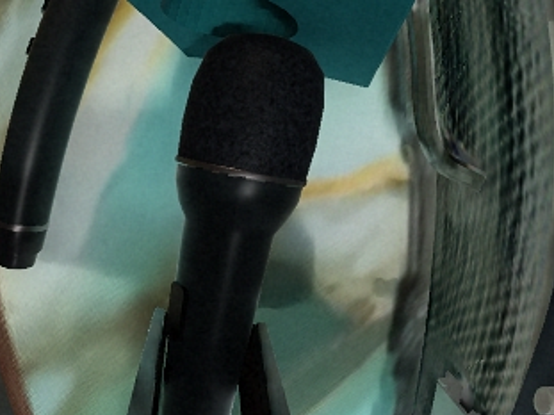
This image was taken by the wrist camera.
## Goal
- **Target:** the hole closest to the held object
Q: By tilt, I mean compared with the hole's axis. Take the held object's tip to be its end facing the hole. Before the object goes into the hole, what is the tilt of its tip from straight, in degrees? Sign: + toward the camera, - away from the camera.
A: +5.2°
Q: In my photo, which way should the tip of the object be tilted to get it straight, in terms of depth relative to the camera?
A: Away from the camera
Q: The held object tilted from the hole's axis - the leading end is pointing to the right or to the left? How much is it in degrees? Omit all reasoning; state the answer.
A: 0.3° left
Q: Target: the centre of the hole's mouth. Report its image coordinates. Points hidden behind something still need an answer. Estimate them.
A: [229, 17]
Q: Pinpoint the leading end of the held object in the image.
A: [271, 39]
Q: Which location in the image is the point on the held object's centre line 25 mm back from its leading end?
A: [256, 102]
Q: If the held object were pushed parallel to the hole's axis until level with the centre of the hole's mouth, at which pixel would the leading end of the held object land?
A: [274, 26]
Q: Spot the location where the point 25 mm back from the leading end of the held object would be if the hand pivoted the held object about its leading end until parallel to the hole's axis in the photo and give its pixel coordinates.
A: [256, 101]
